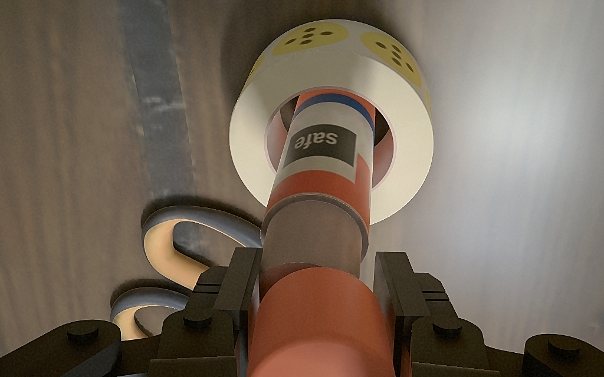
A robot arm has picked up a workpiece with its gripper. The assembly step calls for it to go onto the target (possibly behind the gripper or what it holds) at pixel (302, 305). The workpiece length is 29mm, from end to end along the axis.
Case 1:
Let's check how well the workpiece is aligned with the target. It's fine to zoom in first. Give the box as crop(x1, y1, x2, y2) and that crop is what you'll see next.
crop(170, 137, 410, 377)
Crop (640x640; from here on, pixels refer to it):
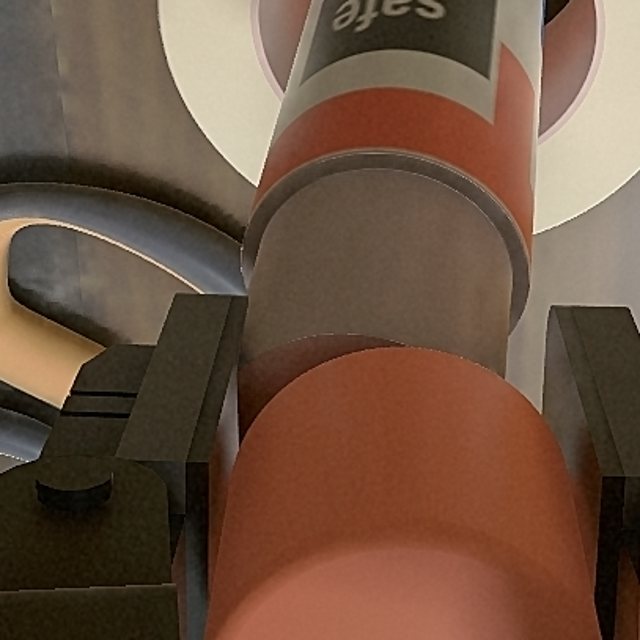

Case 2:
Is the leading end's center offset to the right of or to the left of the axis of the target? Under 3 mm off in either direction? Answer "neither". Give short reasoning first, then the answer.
Leading end at x=399, y=505, target at x=354, y=448
Gap along the axis ≈ 6.2 mm
Pushed straight on, it lands at x=406, y=451
Its miss has a component of 51.8 px to the right
Scale that way ≈ 12.2 px/mm
Offset = 51.8 / 12.2 = 4.2 mm
So: Right

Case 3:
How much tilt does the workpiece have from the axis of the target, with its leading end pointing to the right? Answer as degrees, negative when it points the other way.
-4

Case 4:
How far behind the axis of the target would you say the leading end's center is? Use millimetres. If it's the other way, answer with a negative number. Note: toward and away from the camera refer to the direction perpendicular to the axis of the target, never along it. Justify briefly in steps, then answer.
Leading end at x=399, y=505, target at x=354, y=448
Gap along the axis ≈ 6.2 mm
Pushed straight on, it lands at x=406, y=451
Its miss has a component of 4.7 px toward the viewer
Scale that way ≈ 9.1 px/mm
Offset = 4.7 / 9.1 = 0.5 mm
So: -0.5

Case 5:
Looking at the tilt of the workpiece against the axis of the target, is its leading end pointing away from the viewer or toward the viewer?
Away
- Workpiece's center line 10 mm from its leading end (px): x=400, y=569
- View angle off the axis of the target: 43 degrees
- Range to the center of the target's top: 14.8 cm
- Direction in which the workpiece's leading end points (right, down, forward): [0.02, -0.27, 0.96]
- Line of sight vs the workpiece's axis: 27 degrees
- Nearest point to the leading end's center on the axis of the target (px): x=345, y=501
